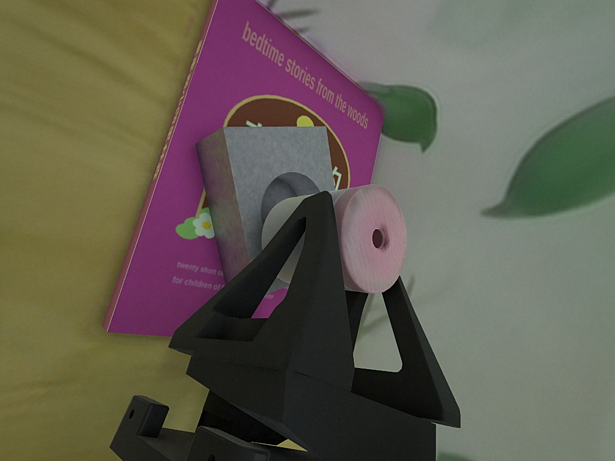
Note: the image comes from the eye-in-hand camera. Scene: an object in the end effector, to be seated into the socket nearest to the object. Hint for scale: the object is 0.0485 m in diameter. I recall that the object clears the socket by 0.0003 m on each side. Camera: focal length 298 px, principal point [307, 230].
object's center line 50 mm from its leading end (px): [368, 238]
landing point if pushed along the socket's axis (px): [283, 239]

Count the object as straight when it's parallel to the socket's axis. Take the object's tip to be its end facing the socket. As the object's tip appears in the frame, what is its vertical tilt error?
Tip tilted down

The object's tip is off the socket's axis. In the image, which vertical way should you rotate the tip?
Up
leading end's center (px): [296, 240]
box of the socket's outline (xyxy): [260, 172, 325, 252]
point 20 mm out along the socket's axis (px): [316, 211]
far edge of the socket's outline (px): [325, 213]

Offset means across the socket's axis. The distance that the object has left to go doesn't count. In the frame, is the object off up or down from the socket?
down

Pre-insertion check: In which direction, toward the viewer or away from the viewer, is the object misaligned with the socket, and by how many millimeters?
Toward the viewer, 9 mm
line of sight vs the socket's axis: 36.9°
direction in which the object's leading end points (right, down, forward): [-0.66, 0.04, 0.75]
